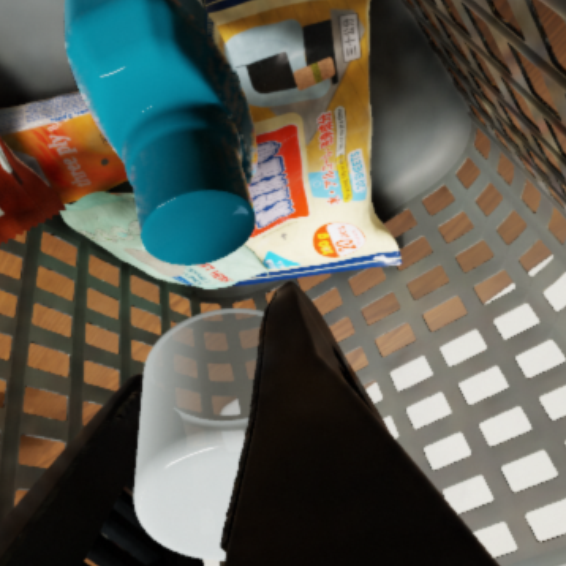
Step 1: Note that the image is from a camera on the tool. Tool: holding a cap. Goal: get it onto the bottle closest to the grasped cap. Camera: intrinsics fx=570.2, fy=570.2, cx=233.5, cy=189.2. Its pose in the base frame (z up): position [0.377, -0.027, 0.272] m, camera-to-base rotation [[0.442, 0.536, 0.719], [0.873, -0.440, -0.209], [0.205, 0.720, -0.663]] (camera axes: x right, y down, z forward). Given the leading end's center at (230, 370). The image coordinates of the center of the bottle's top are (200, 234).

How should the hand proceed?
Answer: Swing the cap's tail end 5° right and 17° away from the camera, pivoting on its leading end. Move the cap 6 mm toward the camera. Then push it straight on.

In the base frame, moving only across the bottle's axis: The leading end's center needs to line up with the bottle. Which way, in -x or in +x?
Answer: -x

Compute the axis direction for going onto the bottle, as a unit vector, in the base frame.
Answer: [0.00, 0.00, -1.00]

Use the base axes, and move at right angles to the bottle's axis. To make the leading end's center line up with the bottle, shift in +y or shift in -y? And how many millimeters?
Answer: +y, 2 mm
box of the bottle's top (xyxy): [141, 193, 256, 269]
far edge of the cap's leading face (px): (239, 424)
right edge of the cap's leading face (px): (314, 356)
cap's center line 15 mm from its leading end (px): (236, 438)
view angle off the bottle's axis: 52°
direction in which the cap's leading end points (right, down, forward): [-0.08, -0.51, 0.86]
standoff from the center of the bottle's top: 30 mm
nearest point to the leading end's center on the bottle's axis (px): (226, 357)
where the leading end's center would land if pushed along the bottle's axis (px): (204, 249)
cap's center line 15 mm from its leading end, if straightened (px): (247, 449)
